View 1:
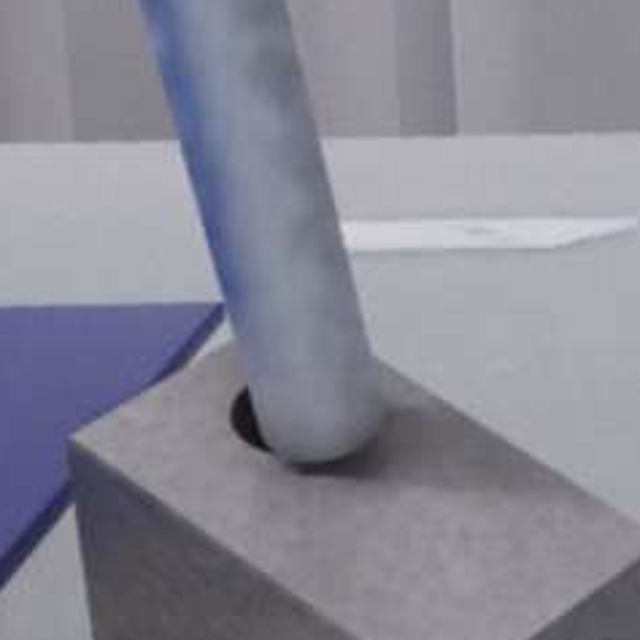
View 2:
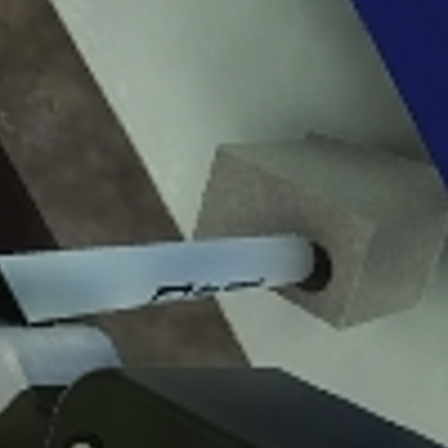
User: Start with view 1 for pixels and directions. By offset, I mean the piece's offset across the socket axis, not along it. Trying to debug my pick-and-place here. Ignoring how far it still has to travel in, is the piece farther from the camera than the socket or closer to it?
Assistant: Closer
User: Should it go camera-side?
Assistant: No.
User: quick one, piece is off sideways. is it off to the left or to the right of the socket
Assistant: to the right
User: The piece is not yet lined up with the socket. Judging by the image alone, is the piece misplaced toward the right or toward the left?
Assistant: Toward the right
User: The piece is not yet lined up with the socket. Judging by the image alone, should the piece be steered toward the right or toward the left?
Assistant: Toward the left
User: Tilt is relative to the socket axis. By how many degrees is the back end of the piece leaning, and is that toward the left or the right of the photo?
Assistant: 8°, toward the left.
